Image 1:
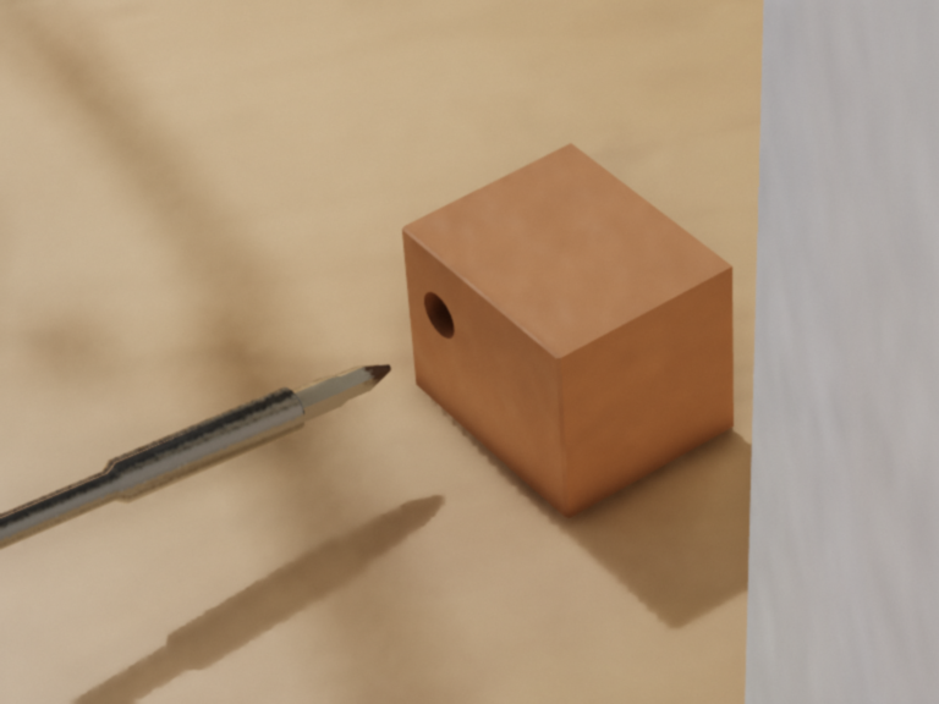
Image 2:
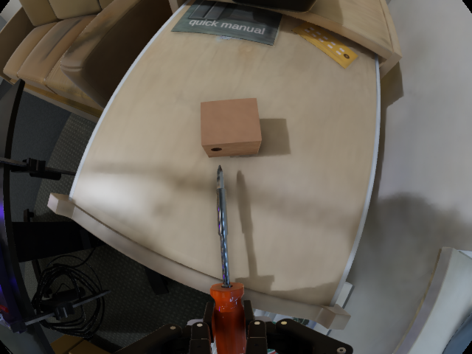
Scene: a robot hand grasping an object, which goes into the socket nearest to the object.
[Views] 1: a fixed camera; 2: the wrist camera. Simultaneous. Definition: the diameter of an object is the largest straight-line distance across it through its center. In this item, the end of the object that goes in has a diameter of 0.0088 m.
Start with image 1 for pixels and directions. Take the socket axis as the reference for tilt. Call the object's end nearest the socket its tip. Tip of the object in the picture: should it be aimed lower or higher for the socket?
higher
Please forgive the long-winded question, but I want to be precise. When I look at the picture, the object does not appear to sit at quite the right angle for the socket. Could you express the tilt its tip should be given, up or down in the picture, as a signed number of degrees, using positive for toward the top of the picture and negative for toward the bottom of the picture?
+4°
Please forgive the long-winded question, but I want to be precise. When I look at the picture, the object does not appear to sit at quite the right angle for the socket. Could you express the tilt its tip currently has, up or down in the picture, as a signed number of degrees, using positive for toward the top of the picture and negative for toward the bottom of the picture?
-4°
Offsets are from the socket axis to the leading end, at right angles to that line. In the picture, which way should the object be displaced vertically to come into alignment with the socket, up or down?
Up
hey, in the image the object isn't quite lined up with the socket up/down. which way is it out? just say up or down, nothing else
down
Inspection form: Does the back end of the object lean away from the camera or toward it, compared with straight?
The back end leans 4° toward the camera.
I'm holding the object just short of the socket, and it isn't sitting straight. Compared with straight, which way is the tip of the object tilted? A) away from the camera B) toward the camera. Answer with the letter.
A
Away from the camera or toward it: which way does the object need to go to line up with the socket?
toward
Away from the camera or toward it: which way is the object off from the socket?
away
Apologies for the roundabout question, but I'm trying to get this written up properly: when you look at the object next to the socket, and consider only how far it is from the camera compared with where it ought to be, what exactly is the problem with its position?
It's too far from the camera
